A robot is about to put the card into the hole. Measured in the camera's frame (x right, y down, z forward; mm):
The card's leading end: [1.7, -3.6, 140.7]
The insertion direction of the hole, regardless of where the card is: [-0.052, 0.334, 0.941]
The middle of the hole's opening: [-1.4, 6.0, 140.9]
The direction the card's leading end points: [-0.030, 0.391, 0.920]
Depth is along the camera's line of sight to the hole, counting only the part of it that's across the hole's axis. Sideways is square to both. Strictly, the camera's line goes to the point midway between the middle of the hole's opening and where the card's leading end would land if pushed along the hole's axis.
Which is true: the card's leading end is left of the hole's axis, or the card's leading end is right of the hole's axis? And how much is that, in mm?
1.5 mm right
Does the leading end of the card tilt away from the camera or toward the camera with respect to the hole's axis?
Toward
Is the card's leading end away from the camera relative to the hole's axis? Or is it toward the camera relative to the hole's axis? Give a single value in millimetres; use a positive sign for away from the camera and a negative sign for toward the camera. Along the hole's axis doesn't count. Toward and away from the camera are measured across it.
9.3
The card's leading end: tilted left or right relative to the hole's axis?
Right
